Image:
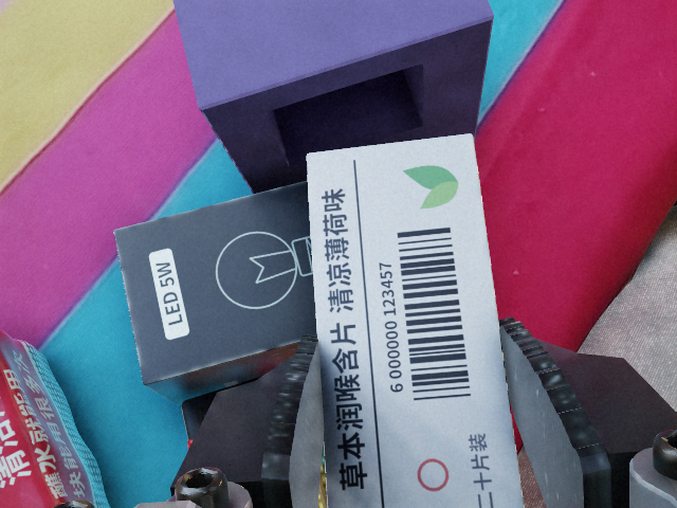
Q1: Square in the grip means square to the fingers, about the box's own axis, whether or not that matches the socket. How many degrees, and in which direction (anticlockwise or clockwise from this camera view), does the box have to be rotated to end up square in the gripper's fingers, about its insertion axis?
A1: 2°, clockwise
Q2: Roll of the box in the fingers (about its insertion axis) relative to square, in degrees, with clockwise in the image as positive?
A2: -2°
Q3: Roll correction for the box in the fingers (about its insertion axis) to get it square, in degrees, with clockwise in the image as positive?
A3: 2°
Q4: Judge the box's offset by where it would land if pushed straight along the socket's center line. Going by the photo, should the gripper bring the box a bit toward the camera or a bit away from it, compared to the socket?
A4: A bit away from the camera, 4.1 mm.
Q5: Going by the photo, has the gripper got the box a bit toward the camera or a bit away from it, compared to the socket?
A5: A bit toward the camera, 4.1 mm.
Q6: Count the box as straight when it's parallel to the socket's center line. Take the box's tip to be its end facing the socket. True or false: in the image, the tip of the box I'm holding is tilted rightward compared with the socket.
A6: True
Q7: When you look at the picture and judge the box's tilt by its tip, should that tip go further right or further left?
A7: The tip should go further left.
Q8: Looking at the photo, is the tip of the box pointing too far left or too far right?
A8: It's pointing too far right.
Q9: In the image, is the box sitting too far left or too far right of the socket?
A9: Right
